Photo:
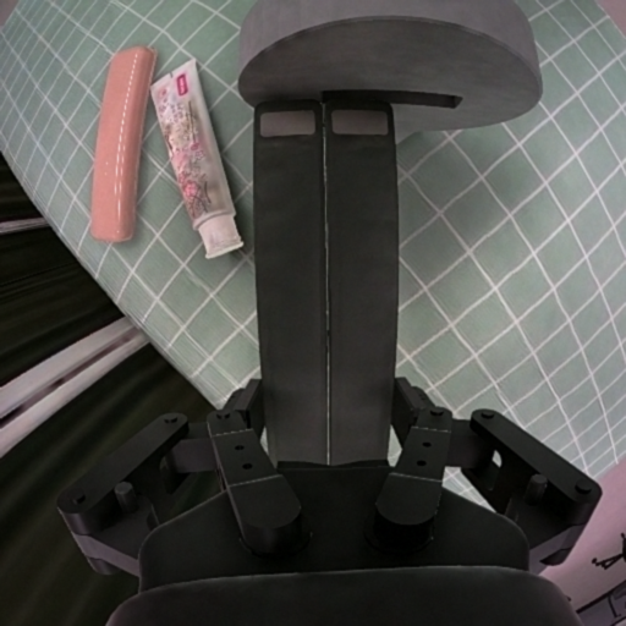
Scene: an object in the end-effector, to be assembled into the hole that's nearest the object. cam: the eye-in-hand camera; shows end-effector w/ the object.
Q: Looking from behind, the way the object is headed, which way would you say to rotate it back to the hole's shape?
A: Counterclockwise.

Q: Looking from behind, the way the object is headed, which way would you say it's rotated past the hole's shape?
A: Clockwise.

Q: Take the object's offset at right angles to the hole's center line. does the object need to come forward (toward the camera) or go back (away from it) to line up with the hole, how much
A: forward, 4 mm

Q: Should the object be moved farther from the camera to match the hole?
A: No

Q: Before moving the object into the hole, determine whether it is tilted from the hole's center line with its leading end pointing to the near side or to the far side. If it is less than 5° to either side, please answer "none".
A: far side

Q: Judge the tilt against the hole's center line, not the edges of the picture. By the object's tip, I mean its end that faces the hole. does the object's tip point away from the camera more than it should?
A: yes

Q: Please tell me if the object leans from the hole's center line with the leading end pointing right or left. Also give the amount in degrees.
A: left, 1.3°

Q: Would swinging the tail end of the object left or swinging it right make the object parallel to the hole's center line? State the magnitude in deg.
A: left, 1.3°

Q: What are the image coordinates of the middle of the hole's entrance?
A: (390, 97)

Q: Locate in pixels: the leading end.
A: (323, 105)

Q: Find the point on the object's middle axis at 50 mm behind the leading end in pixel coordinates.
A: (325, 210)

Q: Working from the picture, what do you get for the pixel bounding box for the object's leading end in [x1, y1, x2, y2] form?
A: [256, 99, 389, 114]

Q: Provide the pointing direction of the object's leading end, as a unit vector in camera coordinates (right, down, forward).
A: [-0.02, -0.98, -0.19]

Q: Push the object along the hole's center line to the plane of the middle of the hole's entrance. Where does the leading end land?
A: (323, 99)

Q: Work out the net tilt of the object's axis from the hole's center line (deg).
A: 6.9°
